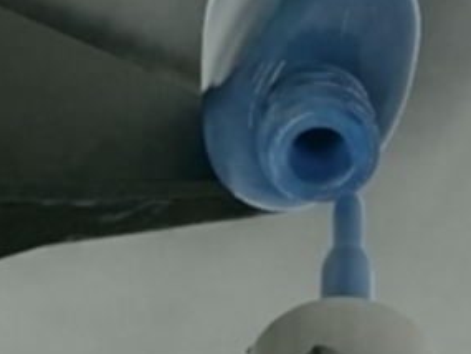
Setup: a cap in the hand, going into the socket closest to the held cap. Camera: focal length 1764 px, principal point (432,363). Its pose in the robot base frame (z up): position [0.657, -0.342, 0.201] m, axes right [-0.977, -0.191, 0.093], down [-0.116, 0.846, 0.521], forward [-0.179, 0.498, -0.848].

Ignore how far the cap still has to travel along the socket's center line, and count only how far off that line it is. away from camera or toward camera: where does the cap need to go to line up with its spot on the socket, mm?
toward camera, 2 mm
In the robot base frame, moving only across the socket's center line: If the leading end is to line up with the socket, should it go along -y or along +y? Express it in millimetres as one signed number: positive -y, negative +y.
1
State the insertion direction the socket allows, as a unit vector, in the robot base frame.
[0.00, 0.00, -1.00]
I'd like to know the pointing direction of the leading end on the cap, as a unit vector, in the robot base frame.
[-0.06, -0.02, -1.00]
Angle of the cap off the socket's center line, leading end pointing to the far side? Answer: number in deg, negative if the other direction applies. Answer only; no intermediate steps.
0
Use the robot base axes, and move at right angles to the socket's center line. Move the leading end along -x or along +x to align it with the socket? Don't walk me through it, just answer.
+x
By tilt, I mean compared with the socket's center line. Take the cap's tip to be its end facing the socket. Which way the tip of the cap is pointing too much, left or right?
It points too much to the right.
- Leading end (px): (348,196)
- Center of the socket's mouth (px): (319,156)
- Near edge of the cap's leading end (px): (347,184)
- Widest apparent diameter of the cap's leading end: 28 px
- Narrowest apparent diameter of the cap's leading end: 24 px
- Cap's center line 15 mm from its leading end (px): (346,269)
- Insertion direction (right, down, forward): [-0.09, -0.52, 0.85]
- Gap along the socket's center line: 6 mm
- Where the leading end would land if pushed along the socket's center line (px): (345,171)
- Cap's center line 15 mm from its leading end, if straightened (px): (357,267)
